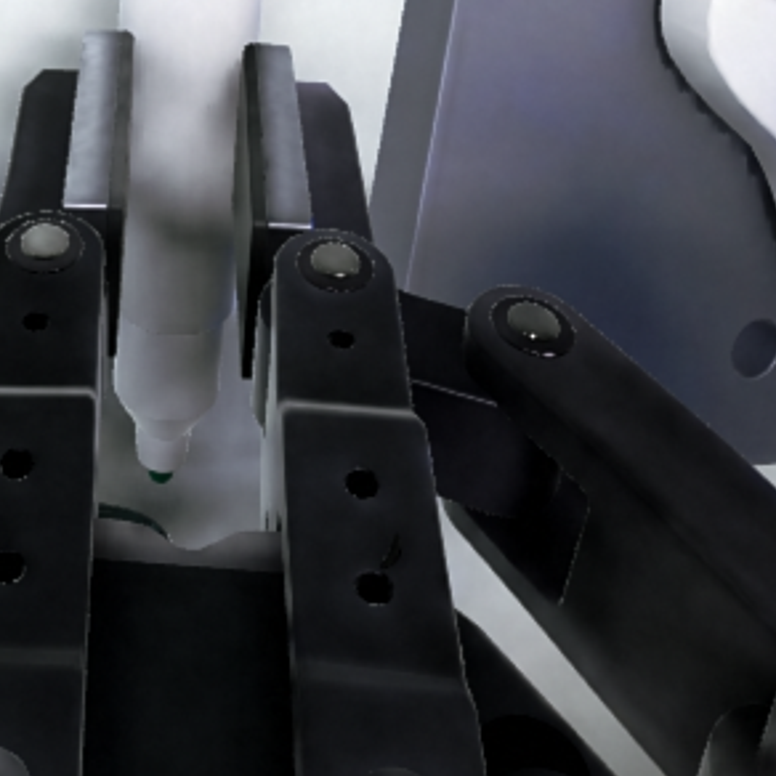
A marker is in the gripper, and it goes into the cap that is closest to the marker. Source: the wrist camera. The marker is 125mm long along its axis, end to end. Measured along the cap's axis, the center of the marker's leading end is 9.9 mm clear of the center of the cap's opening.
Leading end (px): x=160, y=479
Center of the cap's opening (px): x=114, y=538
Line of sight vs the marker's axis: 49 degrees
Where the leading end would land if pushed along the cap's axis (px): x=151, y=544
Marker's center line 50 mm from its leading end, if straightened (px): x=206, y=145

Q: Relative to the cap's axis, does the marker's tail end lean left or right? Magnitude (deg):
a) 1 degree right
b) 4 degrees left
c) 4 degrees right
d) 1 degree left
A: b

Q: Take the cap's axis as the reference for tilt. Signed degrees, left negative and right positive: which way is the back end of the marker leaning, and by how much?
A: -4°

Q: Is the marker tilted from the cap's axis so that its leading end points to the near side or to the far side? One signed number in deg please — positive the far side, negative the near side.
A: 11
